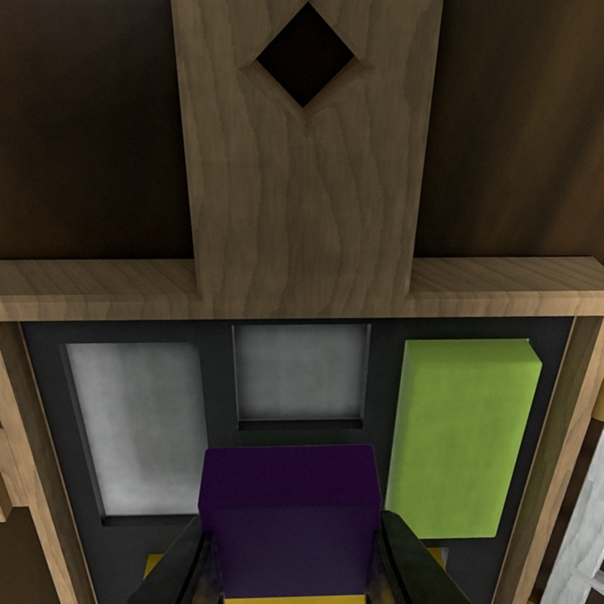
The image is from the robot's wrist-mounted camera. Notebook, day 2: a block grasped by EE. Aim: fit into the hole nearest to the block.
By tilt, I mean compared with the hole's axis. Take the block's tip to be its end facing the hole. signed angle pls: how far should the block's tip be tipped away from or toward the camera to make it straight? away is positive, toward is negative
+6°

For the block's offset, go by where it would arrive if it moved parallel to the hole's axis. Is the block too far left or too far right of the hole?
left

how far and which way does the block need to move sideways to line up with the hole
2.9 mm right

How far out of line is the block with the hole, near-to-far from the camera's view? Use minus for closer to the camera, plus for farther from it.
-0.6 mm
